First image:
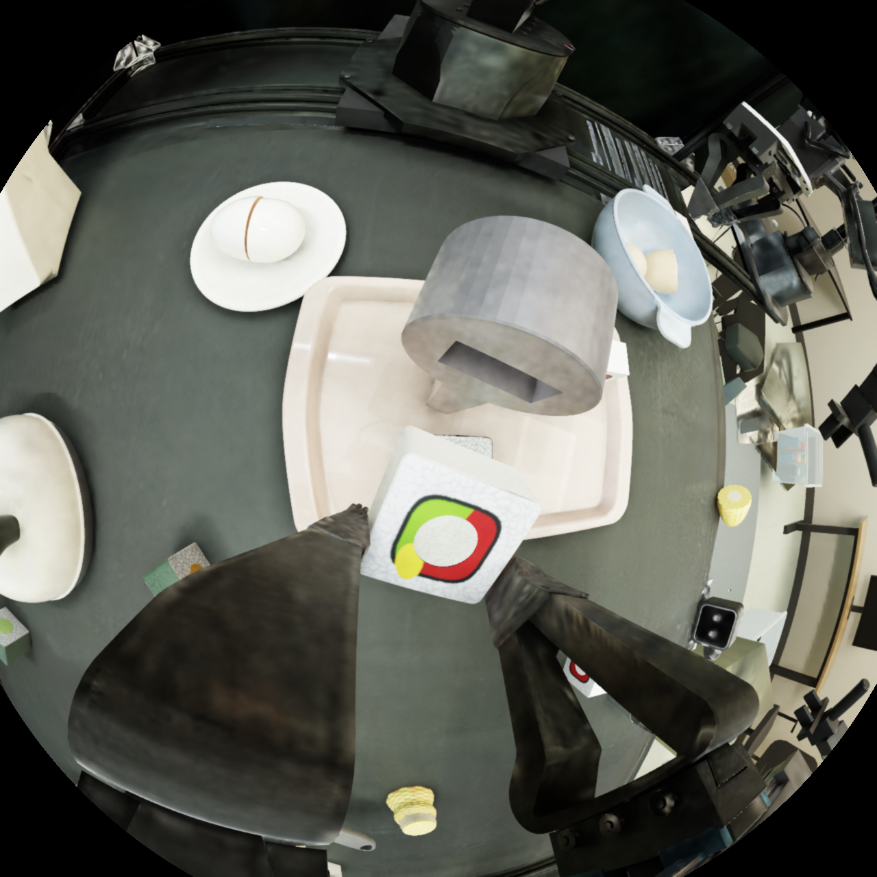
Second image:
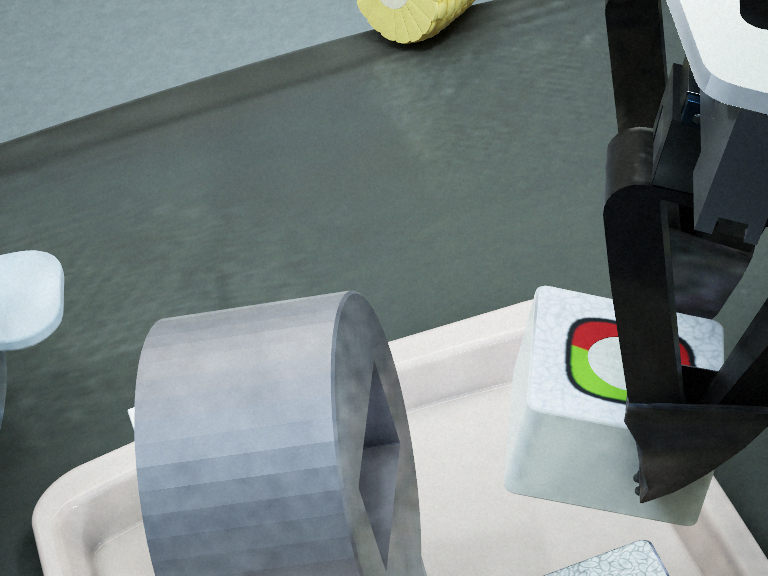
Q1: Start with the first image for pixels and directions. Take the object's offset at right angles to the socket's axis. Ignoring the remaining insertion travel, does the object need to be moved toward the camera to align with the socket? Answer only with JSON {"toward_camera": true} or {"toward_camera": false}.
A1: {"toward_camera": false}

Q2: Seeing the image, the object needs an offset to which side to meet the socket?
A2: The left

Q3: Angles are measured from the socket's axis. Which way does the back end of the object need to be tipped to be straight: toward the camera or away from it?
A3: The back end needs to be tipped toward the camera.

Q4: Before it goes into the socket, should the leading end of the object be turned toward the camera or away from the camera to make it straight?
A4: away

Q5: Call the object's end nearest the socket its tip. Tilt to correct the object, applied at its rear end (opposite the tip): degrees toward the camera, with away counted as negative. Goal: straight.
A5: 23°

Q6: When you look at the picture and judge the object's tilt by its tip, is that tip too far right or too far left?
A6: The tip is too far right.

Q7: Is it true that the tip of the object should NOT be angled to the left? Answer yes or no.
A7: no

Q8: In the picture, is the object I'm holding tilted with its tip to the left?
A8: No
